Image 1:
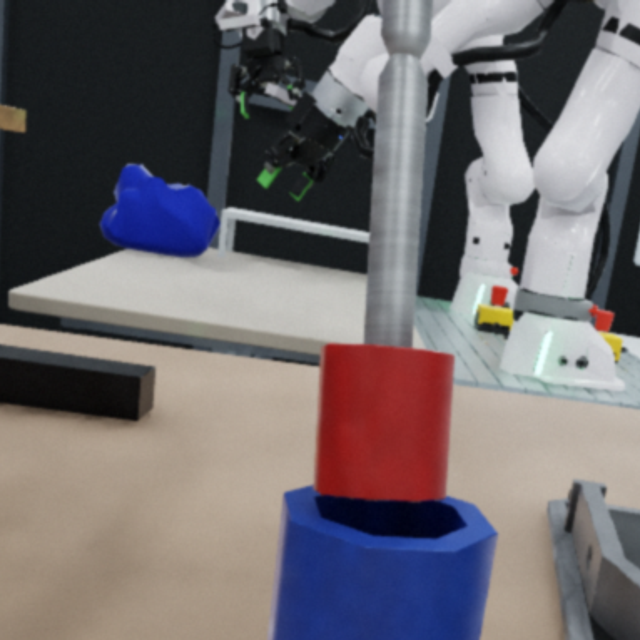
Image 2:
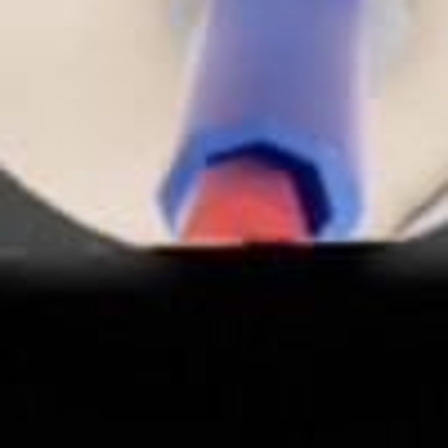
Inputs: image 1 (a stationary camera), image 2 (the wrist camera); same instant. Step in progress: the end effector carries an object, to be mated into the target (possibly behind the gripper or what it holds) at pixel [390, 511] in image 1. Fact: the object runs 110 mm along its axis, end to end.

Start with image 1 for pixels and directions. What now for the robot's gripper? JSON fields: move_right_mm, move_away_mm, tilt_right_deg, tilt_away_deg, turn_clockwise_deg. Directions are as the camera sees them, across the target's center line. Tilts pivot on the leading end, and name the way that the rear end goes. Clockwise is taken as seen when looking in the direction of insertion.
{"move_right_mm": 2.0, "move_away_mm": 1.6, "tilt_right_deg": 5, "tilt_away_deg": -12, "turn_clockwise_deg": 0}
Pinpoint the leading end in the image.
x=379, y=495
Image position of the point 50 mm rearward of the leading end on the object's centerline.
x=399, y=145
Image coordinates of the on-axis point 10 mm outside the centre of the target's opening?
x=399, y=446
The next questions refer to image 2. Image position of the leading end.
x=241, y=215
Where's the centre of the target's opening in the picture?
x=259, y=207
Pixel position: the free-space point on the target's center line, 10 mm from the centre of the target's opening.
x=254, y=239
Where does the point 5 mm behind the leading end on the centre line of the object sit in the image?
x=241, y=224
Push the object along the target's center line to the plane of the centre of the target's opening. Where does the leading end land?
x=242, y=206
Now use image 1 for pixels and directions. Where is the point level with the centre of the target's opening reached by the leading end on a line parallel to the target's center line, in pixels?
x=376, y=513
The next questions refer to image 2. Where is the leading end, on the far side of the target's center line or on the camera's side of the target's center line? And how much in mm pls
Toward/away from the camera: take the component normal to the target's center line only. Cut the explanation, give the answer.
Far side, 0.3 mm
